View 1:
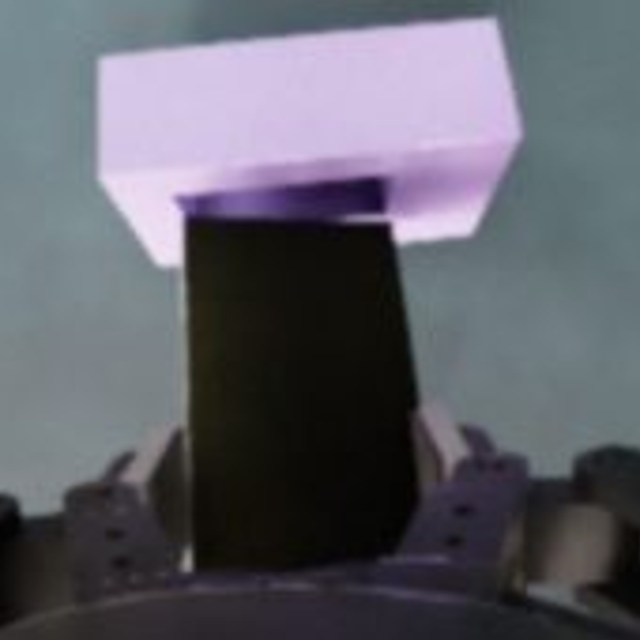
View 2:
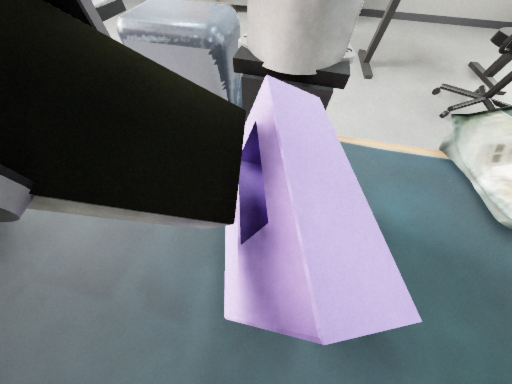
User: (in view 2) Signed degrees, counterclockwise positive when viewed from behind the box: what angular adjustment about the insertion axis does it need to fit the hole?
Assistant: +13.9
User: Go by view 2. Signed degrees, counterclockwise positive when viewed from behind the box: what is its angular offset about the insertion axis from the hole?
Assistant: -13.9
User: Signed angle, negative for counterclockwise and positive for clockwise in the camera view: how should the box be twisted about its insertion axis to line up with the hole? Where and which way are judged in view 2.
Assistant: -13.9°
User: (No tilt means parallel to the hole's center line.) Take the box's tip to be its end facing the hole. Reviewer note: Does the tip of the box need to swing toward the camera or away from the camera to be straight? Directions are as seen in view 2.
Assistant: The tip needs to swing 8.0° toward the camera.
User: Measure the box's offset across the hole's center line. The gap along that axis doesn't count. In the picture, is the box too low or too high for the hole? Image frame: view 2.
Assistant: It's too high in the picture.
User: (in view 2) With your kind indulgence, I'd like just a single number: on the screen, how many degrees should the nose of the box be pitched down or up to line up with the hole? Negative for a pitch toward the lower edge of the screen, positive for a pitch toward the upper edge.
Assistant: +7.1°
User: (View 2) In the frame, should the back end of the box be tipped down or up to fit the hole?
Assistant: down
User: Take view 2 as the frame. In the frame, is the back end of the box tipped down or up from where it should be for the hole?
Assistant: up
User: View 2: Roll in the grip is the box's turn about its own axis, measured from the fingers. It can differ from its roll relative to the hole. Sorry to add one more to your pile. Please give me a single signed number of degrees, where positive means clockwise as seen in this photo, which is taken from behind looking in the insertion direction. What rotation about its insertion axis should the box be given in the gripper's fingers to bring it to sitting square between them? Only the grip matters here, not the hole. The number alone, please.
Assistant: -13.9
